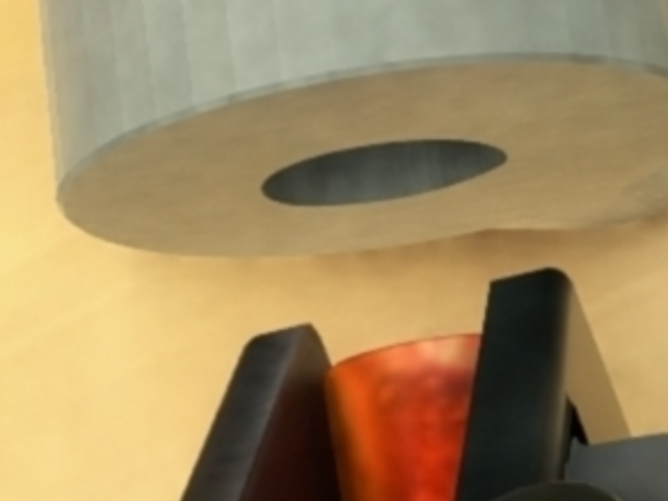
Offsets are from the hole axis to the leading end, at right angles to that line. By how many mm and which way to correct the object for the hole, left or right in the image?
2.1 mm left
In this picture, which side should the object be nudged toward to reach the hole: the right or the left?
It should be nudged toward the left.
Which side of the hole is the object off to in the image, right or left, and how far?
Right, 2.1 mm
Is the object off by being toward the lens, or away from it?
Toward the lens, 13.2 mm.
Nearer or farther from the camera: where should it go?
farther
